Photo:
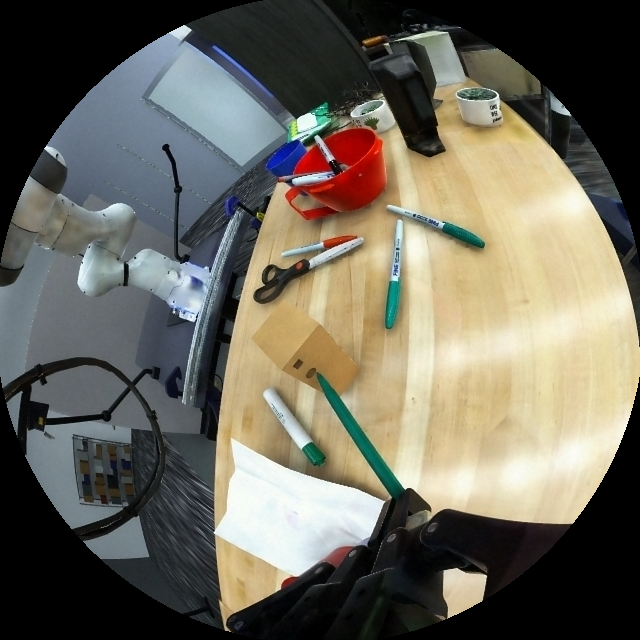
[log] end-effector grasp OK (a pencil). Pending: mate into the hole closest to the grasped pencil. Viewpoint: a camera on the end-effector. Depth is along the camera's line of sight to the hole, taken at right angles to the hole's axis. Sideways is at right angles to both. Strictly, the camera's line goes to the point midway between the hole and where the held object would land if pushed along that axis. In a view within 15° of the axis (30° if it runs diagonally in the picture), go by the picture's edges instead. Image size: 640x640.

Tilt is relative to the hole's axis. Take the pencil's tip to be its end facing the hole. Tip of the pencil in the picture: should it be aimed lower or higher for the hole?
lower
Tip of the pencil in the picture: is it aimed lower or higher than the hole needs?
higher
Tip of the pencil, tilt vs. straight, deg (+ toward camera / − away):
-7°
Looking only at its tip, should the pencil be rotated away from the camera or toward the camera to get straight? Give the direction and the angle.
Toward the camera, 7°
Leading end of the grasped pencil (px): (316, 371)
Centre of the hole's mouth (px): (311, 373)
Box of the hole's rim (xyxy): [306, 367, 316, 378]
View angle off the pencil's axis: 52°
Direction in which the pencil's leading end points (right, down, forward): [-0.43, -0.51, 0.74]
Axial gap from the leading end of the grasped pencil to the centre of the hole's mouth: 2.8 mm
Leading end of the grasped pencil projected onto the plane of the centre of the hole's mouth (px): (314, 370)
